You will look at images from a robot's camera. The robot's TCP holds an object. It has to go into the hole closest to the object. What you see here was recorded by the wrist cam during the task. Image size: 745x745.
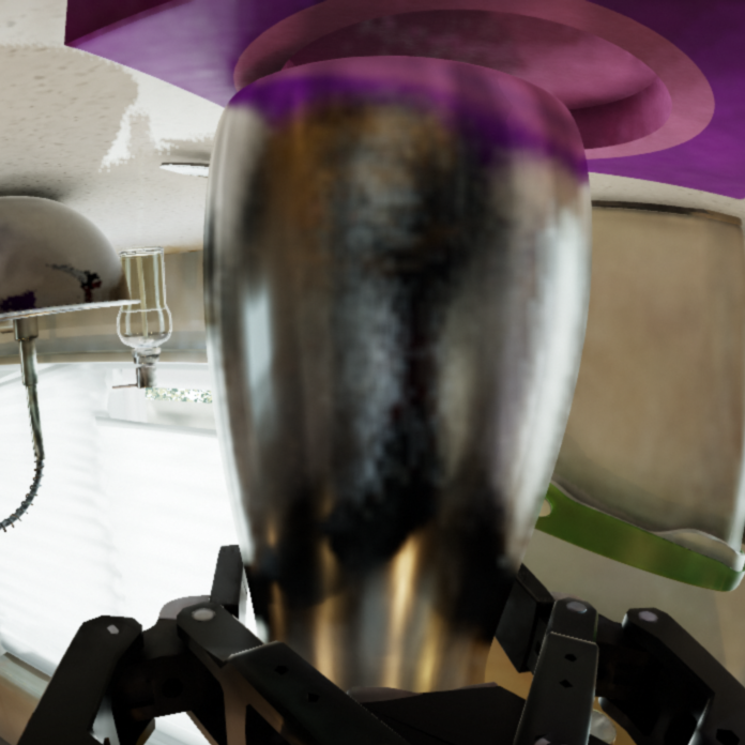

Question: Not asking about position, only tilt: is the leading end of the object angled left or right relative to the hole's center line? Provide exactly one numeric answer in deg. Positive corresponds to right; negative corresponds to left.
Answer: 0

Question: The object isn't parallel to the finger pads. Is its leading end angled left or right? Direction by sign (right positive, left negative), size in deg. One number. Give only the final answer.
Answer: -2

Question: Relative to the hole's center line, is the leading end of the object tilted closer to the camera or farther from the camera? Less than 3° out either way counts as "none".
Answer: closer

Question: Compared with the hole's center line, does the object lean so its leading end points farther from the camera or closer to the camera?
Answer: closer
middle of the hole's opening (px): [477, 100]
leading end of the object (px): [400, 109]
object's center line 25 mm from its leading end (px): [402, 213]
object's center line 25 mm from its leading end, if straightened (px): [401, 212]
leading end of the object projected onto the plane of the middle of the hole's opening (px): [400, 96]
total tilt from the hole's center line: 4°
